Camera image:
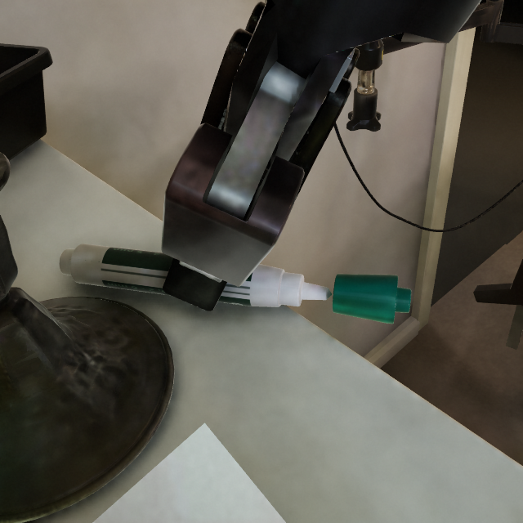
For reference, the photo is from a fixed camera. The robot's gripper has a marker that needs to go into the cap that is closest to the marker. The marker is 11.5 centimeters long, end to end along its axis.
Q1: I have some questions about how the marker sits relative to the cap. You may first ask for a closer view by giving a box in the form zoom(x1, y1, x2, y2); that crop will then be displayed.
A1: zoom(260, 250, 360, 350)
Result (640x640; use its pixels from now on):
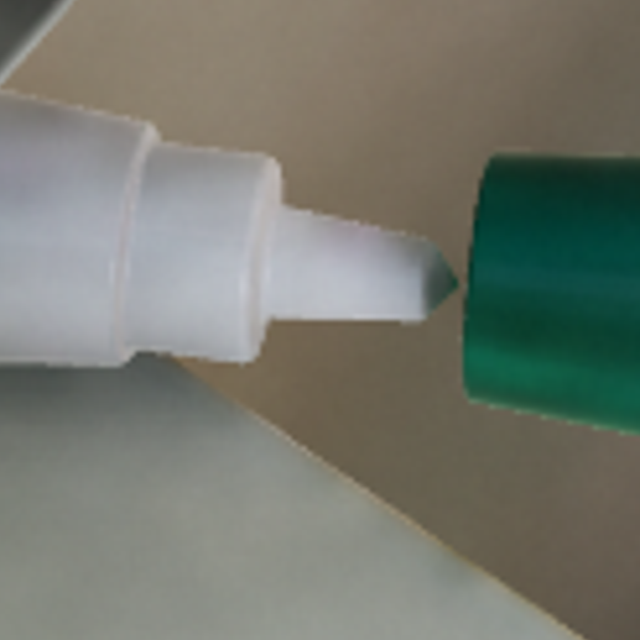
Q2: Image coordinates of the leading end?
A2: (460, 284)
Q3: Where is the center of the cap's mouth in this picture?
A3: (477, 275)
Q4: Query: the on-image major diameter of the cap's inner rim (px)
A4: 218 px
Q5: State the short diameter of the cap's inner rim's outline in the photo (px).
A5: 19 px
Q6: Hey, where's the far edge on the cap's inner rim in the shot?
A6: (486, 277)
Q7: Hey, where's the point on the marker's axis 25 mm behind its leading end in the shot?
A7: (62, 234)
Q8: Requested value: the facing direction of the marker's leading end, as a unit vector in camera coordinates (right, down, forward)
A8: [0.97, 0.11, -0.20]
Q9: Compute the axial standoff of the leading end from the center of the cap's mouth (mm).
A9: 1 mm
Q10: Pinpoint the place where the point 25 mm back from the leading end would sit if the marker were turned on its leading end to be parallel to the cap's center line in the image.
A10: (63, 241)
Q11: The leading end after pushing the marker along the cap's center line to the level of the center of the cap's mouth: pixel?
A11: (480, 286)
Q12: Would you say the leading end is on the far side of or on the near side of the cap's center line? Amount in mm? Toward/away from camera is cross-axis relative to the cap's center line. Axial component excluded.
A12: Can't tell exactly from this view: probably between 10 mm to the near side and 5 mm to the far side. I'd look again from closer, or from another side.
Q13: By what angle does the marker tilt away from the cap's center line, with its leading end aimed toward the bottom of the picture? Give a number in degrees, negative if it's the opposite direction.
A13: 1
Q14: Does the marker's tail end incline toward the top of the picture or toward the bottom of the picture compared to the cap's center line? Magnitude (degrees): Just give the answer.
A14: up, 1 degree
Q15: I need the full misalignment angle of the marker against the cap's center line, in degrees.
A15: 2 degrees
